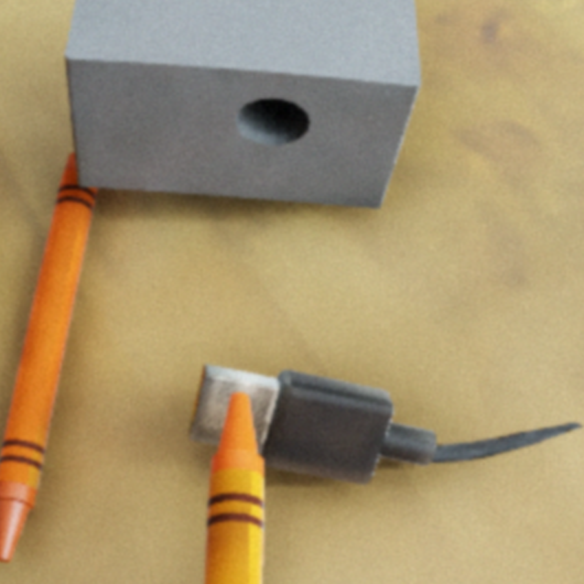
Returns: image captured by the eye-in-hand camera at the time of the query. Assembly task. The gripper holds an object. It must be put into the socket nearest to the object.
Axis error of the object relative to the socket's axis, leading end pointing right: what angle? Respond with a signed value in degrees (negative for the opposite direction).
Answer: -1

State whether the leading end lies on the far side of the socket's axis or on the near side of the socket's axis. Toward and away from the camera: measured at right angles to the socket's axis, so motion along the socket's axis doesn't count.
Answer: far side

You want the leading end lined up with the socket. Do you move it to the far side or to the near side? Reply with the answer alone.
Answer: near side

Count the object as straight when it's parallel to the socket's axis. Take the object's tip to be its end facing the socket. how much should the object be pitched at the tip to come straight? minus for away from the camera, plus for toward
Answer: +5°

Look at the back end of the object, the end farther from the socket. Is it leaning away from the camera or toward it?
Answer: Toward it
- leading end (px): [239, 394]
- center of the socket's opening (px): [272, 122]
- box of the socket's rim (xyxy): [235, 98, 310, 145]
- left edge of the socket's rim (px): [235, 120]
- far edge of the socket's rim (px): [271, 145]
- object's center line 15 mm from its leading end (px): [236, 486]
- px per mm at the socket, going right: 5.8

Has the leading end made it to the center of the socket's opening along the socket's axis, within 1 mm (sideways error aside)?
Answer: no
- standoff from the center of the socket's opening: 50.6 mm
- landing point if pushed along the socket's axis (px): [252, 128]
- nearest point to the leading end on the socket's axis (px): [262, 390]
